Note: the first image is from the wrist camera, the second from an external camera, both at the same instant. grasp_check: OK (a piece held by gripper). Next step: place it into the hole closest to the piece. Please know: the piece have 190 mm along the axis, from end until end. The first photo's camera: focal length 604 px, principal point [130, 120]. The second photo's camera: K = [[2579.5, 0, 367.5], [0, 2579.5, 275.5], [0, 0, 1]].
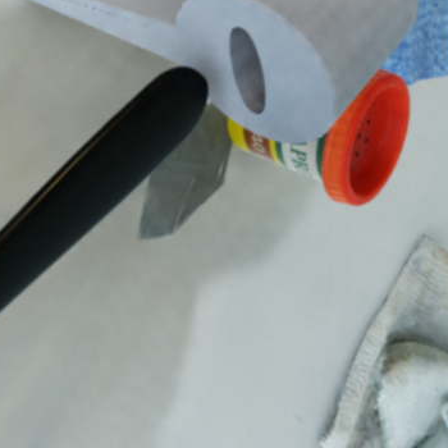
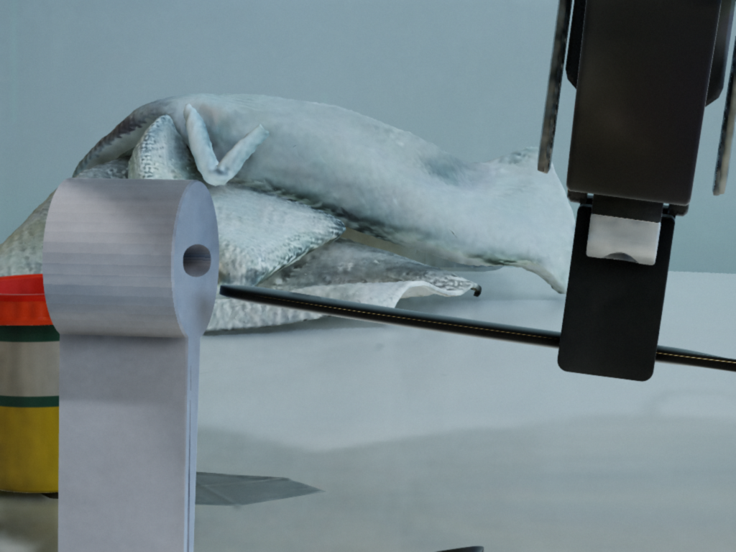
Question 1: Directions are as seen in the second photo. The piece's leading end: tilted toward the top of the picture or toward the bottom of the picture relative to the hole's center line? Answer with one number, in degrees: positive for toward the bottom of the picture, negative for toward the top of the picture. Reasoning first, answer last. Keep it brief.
Leading end at [220, 289]
50 mm back along its center line: [432, 319]
If it were straight, that would be at [430, 295]
The difference has a component of 24.6 px toward the bottom of the picture
At about 4.35 px/mm, that's 24.6 / 4.35 = 5.7 mm
Its rear end leans asin(5.7 / 50) = 7° that way, so its leading end points toward the top of the picture
Answer: -7

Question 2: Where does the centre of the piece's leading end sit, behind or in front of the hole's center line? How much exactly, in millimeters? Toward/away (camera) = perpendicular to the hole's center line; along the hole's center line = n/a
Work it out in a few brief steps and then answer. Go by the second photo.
The second photo: leading end at [220, 289], hole at [197, 260]
The first photo: leading end at [203, 80], hole at [247, 73]
Let g be the gap along the axis, d the offset away from the second photo's camera, and s the offset downward in the second photo
s ≈ 6.6 mm
In the second photo it looks 5.6 mm out along the axis: 0.96 g + 0.28 d = 5.6
In the first photo it looks -5.4 mm across the axis (right is positive): 0.58 d - 0.81 s = -5.4
Solving: g = 5.9 mm, d = -0.1 mm
Answer: 0.1 mm in front

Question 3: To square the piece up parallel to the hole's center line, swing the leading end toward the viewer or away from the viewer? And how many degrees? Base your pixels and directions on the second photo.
6° away
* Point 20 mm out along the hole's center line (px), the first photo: [184, 139]
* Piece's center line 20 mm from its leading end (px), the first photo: [133, 147]
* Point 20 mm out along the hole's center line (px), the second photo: [280, 262]
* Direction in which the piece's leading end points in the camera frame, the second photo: [-0.98, -0.14, 0.11]
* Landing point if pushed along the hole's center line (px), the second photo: [196, 288]
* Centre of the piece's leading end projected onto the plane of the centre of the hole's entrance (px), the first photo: [221, 62]
